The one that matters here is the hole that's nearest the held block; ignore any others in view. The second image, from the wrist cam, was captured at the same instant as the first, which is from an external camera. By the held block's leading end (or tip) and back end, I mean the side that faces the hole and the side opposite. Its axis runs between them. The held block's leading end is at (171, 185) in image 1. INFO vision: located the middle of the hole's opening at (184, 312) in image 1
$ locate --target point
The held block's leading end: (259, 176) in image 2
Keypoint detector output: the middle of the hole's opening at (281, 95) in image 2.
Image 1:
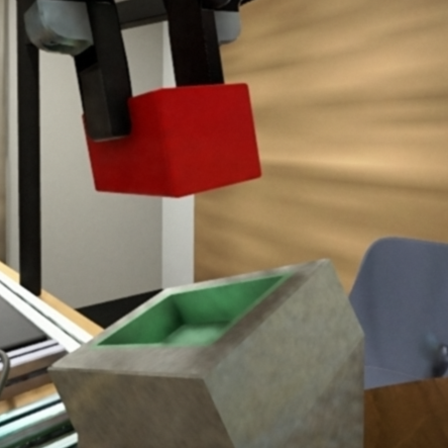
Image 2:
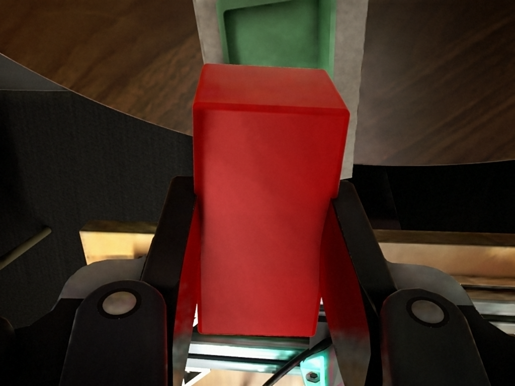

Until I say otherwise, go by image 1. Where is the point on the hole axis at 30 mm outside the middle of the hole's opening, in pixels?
(143, 222)
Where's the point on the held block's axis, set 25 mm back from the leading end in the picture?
(159, 109)
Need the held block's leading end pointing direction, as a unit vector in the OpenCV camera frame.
[0.14, 0.99, 0.07]
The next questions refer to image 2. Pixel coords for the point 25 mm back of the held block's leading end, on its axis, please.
(261, 230)
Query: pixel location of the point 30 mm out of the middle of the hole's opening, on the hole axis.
(305, 152)
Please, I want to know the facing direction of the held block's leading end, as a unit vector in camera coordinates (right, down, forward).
[-0.02, -0.51, 0.86]
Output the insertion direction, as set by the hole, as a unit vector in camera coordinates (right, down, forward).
[-0.19, -0.69, 0.70]
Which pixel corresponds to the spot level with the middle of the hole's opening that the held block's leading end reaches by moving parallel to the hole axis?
(237, 101)
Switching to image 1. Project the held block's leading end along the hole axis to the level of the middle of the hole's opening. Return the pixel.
(218, 287)
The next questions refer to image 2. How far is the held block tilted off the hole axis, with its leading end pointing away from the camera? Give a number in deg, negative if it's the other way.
16
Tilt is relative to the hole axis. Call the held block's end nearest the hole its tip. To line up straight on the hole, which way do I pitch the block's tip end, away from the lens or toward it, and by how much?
Toward the lens, 16°
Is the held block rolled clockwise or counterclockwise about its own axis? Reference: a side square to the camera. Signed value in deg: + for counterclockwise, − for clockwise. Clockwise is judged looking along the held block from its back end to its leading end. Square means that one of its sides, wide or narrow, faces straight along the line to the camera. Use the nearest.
-5
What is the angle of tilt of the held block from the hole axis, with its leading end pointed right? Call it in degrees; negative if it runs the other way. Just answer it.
5
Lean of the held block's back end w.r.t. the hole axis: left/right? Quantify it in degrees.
Left, 5 degrees
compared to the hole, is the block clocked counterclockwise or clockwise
clockwise
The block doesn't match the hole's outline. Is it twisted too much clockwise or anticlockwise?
clockwise
